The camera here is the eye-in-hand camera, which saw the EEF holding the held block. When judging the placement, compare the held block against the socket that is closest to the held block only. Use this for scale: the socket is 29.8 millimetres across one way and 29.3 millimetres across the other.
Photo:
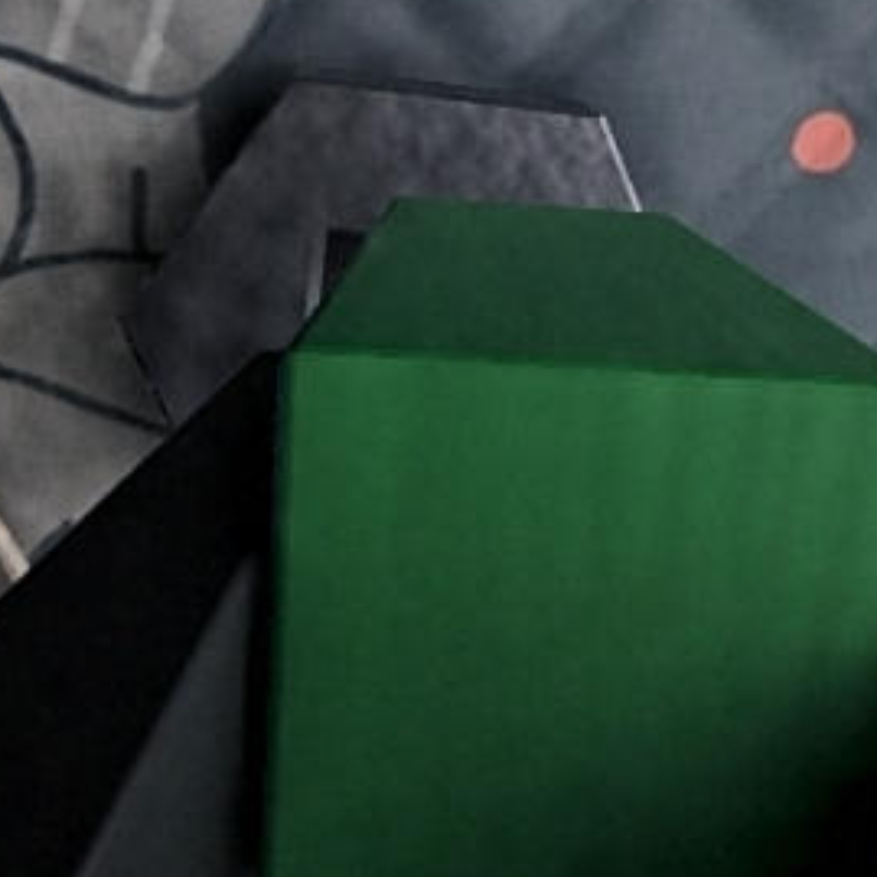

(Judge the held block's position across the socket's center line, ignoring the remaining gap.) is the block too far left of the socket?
no
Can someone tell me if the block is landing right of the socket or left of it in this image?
It's landing right of it.
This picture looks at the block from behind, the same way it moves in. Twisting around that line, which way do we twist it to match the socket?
Clockwise.
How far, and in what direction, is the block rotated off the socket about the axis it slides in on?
3 degrees counterclockwise
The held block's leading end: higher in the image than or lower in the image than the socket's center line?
higher
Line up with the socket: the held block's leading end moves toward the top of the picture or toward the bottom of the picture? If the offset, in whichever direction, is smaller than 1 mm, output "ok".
down
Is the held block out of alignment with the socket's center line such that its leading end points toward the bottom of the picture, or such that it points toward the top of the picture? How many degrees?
down, 3°
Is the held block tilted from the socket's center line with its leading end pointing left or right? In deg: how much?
right, 1°
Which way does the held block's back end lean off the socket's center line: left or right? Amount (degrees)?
left, 1°
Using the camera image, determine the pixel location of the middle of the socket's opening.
(418, 353)
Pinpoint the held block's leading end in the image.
(523, 344)
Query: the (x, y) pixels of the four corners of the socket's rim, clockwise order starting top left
(314, 225), (547, 253), (517, 476), (291, 451)
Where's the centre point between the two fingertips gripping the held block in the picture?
(538, 430)
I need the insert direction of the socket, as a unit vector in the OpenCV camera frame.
[-0.04, -0.18, 0.98]
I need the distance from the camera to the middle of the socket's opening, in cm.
15.1 cm
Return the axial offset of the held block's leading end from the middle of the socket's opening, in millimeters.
32 mm
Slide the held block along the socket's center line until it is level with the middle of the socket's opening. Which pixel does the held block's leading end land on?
(510, 277)
